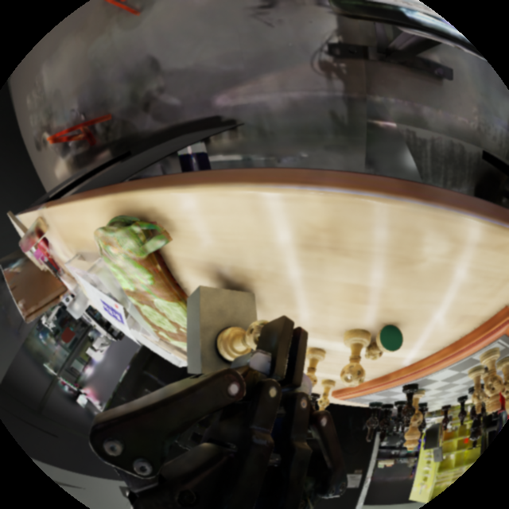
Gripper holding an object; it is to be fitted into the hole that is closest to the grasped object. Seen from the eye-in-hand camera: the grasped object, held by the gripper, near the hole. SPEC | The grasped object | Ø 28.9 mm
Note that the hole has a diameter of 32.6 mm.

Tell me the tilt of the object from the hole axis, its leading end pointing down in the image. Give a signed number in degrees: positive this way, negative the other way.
+0.5
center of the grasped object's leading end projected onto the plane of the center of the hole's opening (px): [231, 344]
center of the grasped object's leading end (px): [232, 344]
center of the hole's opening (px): [233, 346]

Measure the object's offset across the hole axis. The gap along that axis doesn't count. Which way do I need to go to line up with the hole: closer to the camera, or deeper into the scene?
Deeper into the scene.

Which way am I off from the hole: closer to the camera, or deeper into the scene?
Closer to the camera.
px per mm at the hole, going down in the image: 1.2
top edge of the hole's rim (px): [229, 328]
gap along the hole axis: 2.5 mm
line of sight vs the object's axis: 29.5°
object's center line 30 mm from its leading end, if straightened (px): [251, 339]
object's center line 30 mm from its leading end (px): [252, 339]
